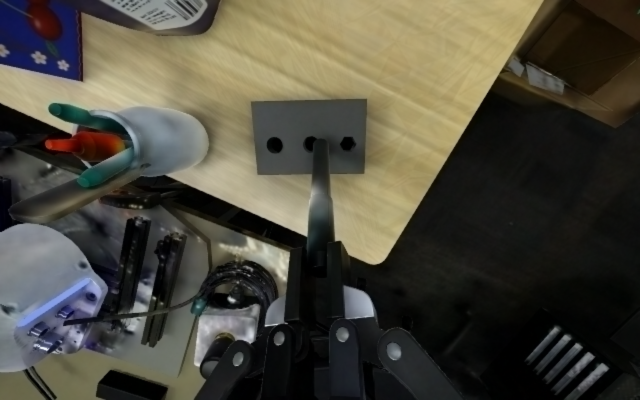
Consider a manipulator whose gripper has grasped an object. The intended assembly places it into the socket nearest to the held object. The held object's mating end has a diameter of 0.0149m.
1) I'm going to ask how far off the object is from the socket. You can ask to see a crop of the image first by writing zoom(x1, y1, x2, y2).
zoom(270, 100, 370, 200)
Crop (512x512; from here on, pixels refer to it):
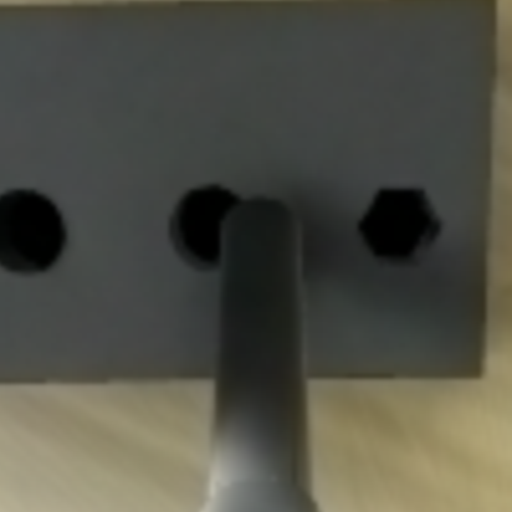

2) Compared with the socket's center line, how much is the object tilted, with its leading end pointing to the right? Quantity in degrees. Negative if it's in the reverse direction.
-2

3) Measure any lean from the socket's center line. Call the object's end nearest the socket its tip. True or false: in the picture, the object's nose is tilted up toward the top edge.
True

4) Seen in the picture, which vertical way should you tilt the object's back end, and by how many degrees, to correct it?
Up, 27°
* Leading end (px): (260, 231)
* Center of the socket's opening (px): (210, 229)
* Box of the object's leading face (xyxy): [220, 194, 299, 265]
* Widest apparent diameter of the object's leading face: 79 px
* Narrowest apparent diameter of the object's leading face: 71 px
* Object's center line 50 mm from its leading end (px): (261, 390)
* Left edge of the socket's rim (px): (168, 229)
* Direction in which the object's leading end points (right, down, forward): [0.00, -0.68, 0.74]

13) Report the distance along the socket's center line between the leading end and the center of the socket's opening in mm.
Hard to tell when looking along the axis: about 3 to 28 mm. A side view would help.
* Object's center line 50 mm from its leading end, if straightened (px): (248, 247)
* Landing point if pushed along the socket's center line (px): (261, 229)
